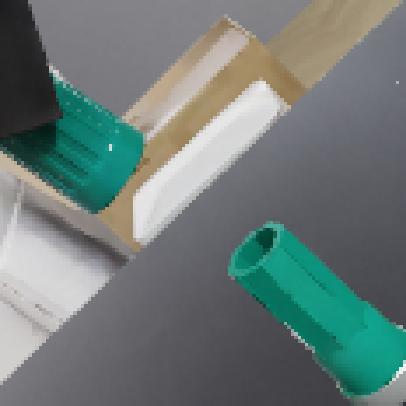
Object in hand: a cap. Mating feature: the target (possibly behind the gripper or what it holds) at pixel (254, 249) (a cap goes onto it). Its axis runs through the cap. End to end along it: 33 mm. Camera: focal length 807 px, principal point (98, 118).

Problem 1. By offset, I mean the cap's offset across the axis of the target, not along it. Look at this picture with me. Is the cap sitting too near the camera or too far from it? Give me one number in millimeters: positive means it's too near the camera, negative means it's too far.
-6 mm
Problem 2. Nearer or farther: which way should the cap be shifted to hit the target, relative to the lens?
Nearer
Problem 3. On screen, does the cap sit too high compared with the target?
No
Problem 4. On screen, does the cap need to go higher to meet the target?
Yes
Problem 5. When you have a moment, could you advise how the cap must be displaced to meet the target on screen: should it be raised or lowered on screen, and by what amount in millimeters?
Raised, 7 mm
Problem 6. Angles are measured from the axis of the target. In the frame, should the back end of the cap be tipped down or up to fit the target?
up
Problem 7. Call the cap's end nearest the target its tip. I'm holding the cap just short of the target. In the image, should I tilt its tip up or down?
Down
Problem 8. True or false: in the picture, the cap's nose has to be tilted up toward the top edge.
False
